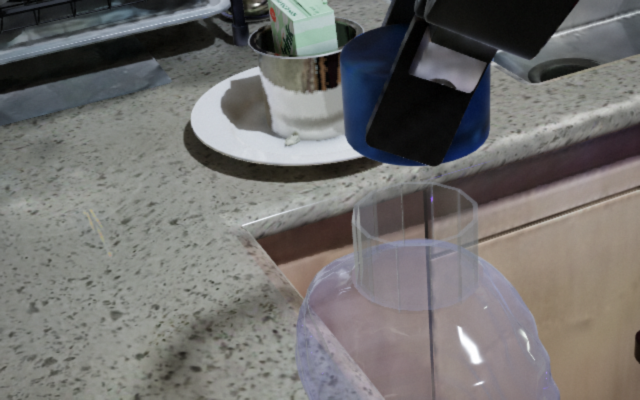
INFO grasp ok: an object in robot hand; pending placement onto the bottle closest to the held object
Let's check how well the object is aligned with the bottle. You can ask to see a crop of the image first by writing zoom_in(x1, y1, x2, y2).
zoom_in(320, 90, 540, 310)
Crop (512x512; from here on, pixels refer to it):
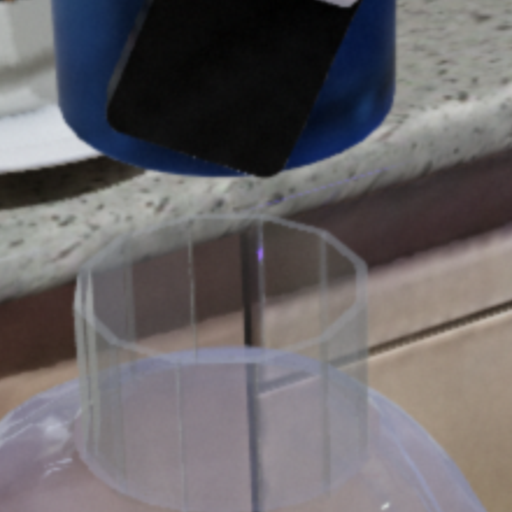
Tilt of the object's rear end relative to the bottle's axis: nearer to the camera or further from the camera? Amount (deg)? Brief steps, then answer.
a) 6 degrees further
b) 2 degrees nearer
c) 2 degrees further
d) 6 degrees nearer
Leading end at (226, 101)
10 mm back along its center line: (223, 29)
If it were straight, that would be at (223, 28)
The difference has a component of 0.9 px nearer to the camera
At about 3.47 px/mm, that's 0.9 / 3.47 = 0.3 mm
Its rear end leans asin(0.3 / 10) = 2° that way, so its leading end points further from the camera
Final answer: b
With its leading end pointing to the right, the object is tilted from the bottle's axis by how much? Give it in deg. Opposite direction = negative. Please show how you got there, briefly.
Leading end at (226, 101)
10 mm back along its center line: (223, 29)
If it were straight, that would be at (223, 28)
The difference has a component of 0.4 px to the right
At about 8.16 px/mm, that's 0.4 / 8.16 = 0.0 mm
Its rear end leans asin(0.0 / 10) = 0° that way
Final answer: 0
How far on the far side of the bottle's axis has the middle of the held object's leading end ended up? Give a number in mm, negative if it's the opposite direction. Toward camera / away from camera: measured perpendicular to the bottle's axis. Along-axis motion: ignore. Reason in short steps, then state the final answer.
Leading end at (226, 101), bottle at (219, 285)
Gap along the axis ≈ 14.9 mm
Pushed straight on, it lands at (229, 205)
Its miss has a component of 79.4 px further from the camera
Scale that way ≈ 4.01 px/mm
Offset = 79.4 / 4.01 = 19.8 mm
Final answer: 19.8
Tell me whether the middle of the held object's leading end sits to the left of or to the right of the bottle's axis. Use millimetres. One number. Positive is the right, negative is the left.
1.7
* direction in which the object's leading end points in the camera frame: [0.07, 0.85, 0.52]
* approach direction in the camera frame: [0.08, 0.86, 0.50]
